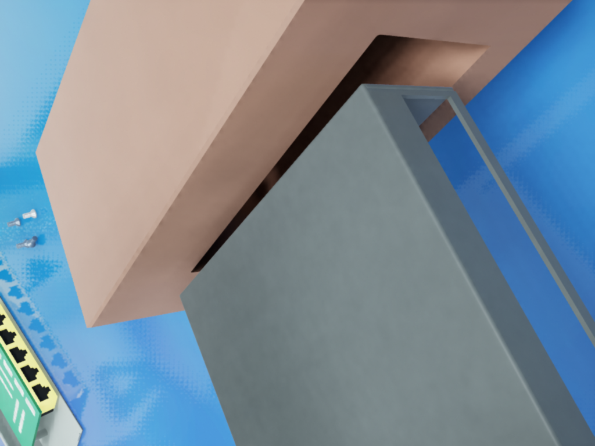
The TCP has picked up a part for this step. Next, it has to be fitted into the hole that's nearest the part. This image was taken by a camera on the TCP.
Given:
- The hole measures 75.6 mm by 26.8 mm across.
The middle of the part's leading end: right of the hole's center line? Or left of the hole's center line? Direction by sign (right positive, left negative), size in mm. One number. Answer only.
-7
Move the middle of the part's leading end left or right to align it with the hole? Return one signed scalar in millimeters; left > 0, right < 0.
-7
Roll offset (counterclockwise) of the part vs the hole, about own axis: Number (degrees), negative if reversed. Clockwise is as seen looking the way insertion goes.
-1.4
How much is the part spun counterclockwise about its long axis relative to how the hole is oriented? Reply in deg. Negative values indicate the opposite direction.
-1.4
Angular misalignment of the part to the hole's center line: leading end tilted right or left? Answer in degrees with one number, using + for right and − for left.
-0.8
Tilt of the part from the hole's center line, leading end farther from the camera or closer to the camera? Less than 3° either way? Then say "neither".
neither
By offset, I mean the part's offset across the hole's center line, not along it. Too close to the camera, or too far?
Too close.
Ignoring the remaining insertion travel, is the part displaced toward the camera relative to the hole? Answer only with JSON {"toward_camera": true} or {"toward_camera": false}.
{"toward_camera": true}
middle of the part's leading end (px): [297, 204]
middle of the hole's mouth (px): [320, 174]
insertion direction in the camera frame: [-0.38, -0.85, 0.37]
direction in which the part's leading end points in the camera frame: [-0.39, -0.85, 0.35]
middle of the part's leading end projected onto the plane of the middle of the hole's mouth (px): [286, 180]
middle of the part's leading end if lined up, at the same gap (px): [331, 198]
